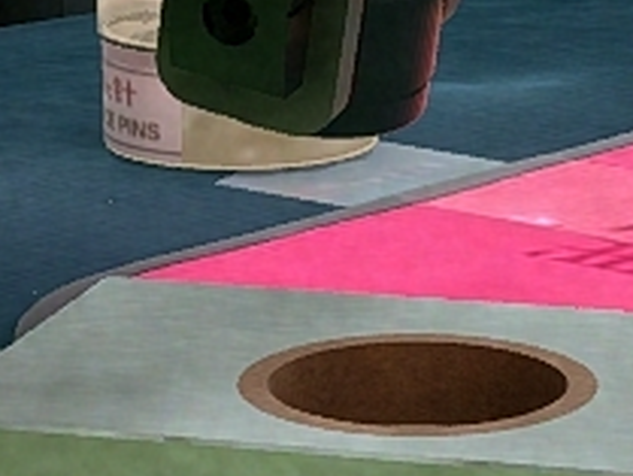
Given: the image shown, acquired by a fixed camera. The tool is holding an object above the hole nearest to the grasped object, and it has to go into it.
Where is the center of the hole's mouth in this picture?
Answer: x=417, y=382
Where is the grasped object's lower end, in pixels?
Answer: x=303, y=93
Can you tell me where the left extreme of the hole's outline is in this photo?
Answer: x=266, y=382
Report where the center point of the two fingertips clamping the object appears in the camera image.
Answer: x=316, y=8
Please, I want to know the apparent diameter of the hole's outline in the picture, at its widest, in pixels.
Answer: 300
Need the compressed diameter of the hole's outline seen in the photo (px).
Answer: 86
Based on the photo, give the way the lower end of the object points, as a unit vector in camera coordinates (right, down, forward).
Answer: [-0.15, 0.88, 0.45]
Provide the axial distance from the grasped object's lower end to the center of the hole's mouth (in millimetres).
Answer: 30.3
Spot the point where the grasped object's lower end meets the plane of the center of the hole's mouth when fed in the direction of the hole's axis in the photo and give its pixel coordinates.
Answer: x=305, y=337
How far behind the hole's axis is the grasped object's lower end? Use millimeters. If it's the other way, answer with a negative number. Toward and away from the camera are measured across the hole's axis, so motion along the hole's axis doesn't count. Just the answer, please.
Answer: +19.5
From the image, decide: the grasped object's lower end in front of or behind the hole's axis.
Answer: Behind
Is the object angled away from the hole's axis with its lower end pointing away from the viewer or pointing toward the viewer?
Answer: Away
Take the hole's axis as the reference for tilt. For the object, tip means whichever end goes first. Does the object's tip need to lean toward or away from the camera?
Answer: It needs to lean toward the camera.
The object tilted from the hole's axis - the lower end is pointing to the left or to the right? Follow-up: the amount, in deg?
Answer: 8° left
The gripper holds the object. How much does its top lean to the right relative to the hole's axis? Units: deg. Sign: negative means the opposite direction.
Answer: +8
